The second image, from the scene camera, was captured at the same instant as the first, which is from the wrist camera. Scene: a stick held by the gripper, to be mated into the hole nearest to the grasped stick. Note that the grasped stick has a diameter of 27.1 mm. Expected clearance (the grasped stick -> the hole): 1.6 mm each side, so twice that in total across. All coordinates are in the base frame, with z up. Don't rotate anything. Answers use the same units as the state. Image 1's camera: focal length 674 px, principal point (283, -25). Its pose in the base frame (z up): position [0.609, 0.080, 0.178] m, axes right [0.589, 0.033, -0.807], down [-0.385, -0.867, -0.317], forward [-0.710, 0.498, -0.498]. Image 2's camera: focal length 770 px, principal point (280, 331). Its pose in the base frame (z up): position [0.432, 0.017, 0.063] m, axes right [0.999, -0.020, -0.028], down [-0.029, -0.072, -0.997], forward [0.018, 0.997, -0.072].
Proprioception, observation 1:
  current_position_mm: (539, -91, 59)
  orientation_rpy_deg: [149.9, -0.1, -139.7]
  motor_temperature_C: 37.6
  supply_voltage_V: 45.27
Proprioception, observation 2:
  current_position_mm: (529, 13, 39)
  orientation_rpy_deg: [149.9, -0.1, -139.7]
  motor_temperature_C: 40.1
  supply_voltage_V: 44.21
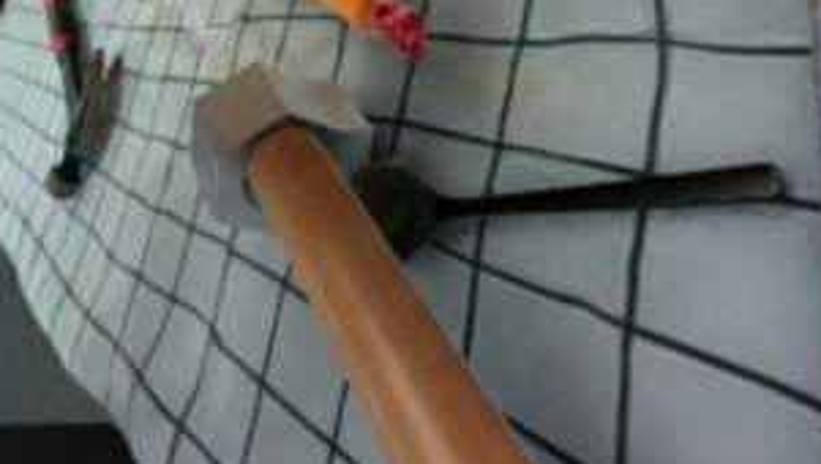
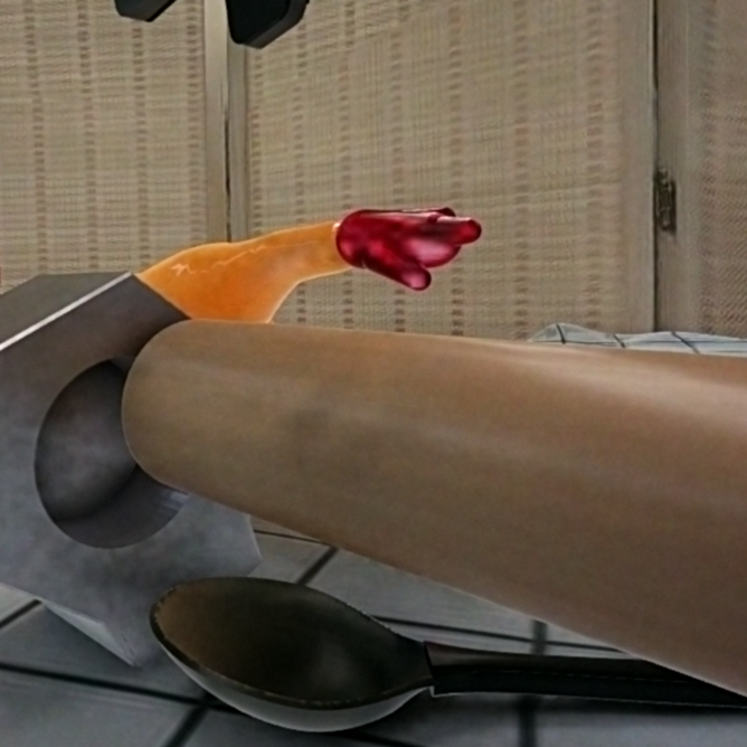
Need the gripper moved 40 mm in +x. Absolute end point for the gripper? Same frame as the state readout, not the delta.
(569, 13, 39)
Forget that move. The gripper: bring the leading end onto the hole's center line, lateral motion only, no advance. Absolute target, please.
(521, 7, 32)
